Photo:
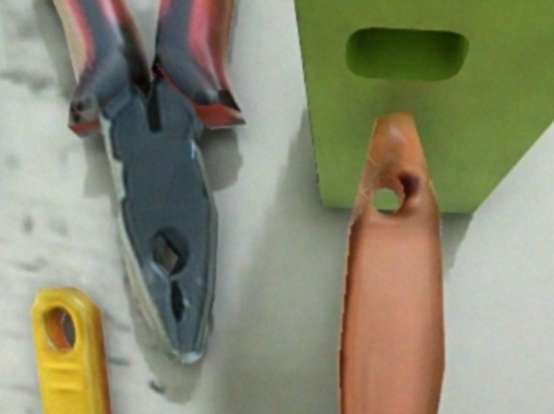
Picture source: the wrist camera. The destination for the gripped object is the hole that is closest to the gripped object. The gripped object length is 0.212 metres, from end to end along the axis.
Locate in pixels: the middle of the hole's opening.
(405, 56)
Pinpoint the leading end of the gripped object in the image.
(400, 113)
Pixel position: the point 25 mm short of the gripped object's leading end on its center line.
(392, 236)
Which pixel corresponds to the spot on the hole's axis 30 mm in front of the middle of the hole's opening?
(395, 228)
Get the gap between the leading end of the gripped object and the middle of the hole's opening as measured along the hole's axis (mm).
3.4 mm
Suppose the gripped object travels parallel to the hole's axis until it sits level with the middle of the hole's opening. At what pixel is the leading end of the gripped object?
(401, 95)
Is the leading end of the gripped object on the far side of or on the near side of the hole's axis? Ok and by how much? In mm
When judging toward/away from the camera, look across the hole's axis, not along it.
far side, 11.2 mm
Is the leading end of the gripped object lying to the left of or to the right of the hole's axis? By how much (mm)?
left, 0.4 mm
